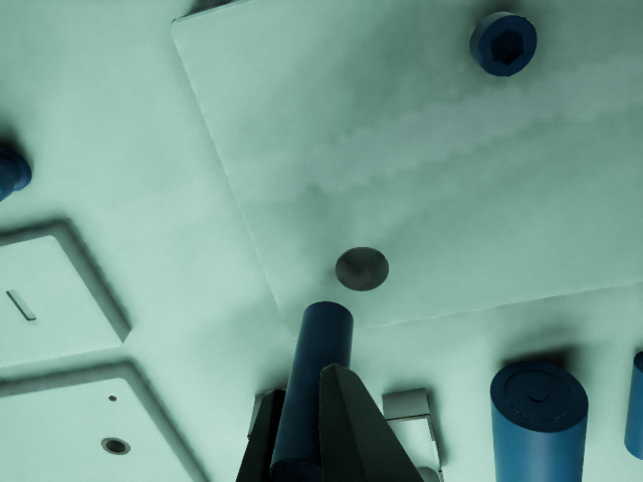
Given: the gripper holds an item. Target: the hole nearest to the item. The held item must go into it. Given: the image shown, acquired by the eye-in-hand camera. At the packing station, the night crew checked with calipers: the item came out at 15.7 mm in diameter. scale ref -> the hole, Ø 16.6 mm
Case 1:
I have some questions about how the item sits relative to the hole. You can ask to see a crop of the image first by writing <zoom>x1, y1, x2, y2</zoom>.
<zoom>90, 102, 470, 482</zoom>
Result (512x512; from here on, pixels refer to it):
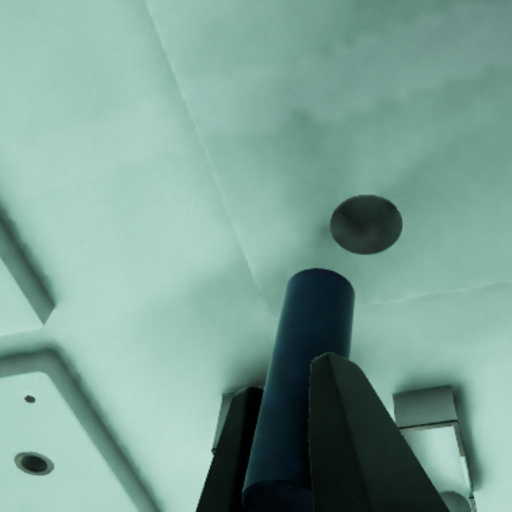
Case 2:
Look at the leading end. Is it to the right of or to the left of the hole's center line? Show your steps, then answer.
Leading end at [320, 292], hole at [366, 225]
Gap along the axis ≈ 12.6 mm
Pushed straight in, it lands at [321, 258]
Its miss has a component of 44.7 px to the left
Scale that way ≈ 4.2 px/mm
Offset = 44.7 / 4.2 = 10.6 mm
Answer: Left
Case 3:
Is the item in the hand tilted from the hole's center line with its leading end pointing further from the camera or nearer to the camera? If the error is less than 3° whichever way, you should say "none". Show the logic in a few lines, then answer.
If it were straight, the item would be seen about 41° from end-on
It's seen about 46° from end-on
Its rear end leans 46 - 41 = 5° further from the camera, so its leading end points nearer to the camera
Answer: Nearer
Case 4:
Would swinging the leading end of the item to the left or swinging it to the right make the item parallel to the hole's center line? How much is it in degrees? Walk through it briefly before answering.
Leading end at [320, 292]
30 mm back along its center line: [303, 407]
If it were straight, that would be at [316, 399]
The difference has a component of 13.3 px to the left
At about 5.38 px/mm, that's 13.3 / 5.38 = 2.5 mm
Its rear end leans asin(2.5 / 30) = 5° that way, so its leading end points to the right
Answer: Left, 5°
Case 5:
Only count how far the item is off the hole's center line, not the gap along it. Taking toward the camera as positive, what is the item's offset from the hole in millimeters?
-9.5 mm
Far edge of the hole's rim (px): [365, 254]
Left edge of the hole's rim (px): [330, 225]
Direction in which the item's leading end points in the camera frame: [0.12, -0.58, 0.81]
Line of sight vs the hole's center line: 35°
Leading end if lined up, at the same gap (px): [368, 258]
